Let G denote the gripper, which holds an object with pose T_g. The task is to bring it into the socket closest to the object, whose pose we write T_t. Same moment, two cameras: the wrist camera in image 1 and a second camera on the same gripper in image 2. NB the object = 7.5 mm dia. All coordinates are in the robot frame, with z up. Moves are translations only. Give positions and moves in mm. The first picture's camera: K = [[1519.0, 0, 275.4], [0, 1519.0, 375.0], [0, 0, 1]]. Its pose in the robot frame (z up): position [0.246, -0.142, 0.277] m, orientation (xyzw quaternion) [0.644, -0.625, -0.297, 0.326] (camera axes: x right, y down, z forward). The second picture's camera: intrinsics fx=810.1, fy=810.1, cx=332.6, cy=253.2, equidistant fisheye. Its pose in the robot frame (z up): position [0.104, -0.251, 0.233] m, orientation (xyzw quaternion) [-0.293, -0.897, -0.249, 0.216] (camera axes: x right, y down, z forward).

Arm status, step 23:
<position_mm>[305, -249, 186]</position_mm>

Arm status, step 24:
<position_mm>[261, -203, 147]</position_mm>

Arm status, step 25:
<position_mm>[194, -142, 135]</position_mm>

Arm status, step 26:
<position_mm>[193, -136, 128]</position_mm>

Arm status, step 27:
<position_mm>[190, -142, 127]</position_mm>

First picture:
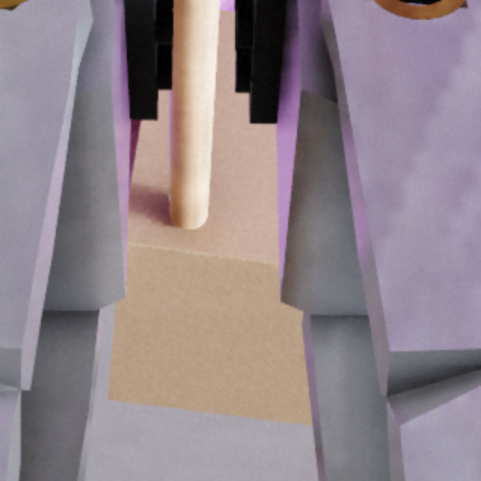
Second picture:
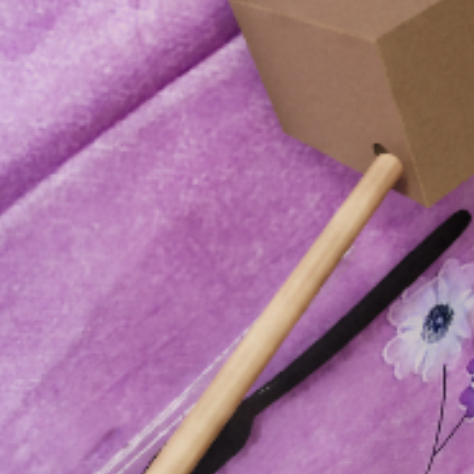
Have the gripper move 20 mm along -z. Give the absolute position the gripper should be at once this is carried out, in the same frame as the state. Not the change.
[190, -142, 107]
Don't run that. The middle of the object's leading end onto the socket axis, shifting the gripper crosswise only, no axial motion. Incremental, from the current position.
[0, 0, -5]
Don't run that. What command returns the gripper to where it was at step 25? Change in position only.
[4, 0, 8]
